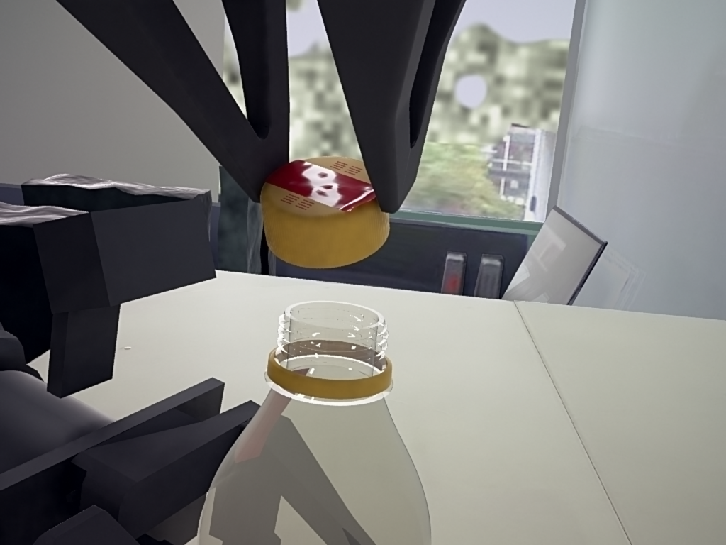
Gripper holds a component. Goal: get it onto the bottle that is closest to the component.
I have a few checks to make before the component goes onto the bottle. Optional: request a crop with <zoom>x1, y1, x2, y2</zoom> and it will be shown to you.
<zoom>180, 80, 460, 360</zoom>
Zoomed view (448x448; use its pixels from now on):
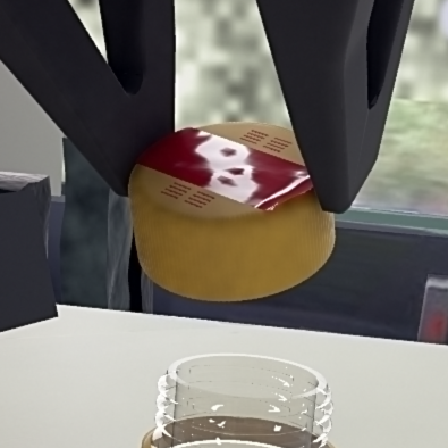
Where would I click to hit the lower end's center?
(236, 241)
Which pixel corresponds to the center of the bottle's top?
(247, 374)
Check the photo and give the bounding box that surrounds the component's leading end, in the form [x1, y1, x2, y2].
[137, 188, 334, 301]
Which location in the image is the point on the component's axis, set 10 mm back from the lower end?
(229, 184)
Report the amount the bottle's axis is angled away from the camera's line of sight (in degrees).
74
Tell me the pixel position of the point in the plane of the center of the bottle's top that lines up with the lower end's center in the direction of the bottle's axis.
(227, 371)
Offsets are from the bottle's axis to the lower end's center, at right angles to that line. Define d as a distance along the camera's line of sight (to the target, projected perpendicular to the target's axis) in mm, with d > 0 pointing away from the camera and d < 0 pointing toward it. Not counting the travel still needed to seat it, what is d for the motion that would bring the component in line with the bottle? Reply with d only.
-0.9
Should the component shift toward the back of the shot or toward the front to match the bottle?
Toward the front
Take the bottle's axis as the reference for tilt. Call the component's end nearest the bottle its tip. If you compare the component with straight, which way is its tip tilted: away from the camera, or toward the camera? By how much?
Away from the camera, 25 degrees
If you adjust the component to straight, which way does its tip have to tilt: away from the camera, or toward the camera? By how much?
Toward the camera, 25 degrees
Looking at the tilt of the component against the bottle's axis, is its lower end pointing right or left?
Right
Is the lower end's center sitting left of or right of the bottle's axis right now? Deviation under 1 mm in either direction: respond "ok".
Left
